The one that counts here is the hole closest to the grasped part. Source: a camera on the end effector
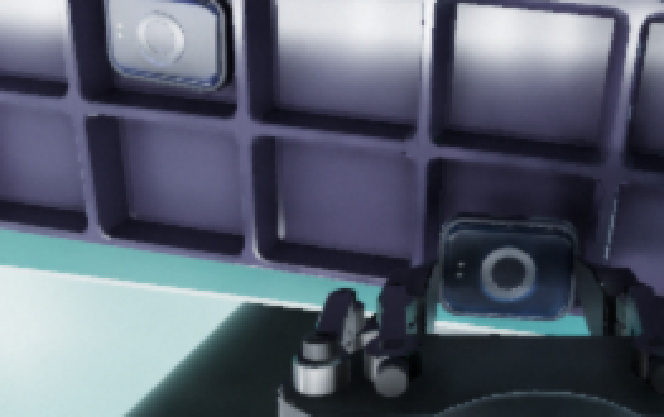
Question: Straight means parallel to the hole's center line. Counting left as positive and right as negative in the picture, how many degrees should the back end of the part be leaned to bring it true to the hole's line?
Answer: 8°
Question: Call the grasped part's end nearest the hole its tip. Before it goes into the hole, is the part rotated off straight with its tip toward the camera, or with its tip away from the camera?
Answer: It's rotated with its tip away from the camera.
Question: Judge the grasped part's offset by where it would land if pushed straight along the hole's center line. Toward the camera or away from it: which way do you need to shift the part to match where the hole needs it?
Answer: Toward
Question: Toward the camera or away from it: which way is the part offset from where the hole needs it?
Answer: Away
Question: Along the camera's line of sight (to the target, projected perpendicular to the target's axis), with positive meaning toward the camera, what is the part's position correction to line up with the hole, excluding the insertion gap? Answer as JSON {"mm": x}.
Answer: {"mm": 6.9}
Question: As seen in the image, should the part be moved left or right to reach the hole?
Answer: Left
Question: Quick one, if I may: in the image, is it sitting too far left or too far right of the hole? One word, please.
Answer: right
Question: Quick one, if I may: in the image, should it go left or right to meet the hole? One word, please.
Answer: left
